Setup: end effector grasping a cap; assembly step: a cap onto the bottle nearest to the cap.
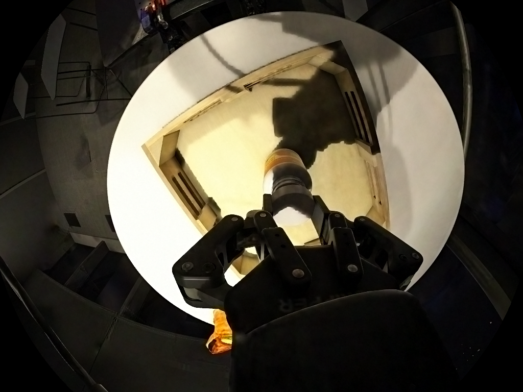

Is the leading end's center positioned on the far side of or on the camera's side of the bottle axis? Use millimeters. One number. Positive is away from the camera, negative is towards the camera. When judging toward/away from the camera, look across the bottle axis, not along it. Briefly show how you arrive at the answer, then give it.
Leading end at [291, 202], bottle at [290, 198]
Gap along the axis ≈ 17.3 mm
Pushed straight on, it lands at [289, 193]
Its miss has a component of 4.6 px towards the camera
Scale that way ≈ 0.88 px/mm
Offset = 4.6 / 0.88 = 5.2 mm
=> -5.2
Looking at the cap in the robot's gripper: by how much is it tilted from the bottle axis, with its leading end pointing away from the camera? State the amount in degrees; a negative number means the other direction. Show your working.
If it were straight, the cap would be seen about 31° from end-on
It's seen about 42° from end-on
Its back end leans 42 - 31 = 11° away from the camera, so its leading end points towards the camera
=> -11
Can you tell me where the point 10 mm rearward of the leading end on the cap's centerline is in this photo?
[292, 210]
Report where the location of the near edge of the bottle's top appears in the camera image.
[286, 182]
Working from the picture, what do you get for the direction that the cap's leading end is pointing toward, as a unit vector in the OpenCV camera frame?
[0.00, -0.63, 0.78]
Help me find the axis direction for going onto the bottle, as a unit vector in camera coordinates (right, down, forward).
[0.04, -0.47, 0.88]
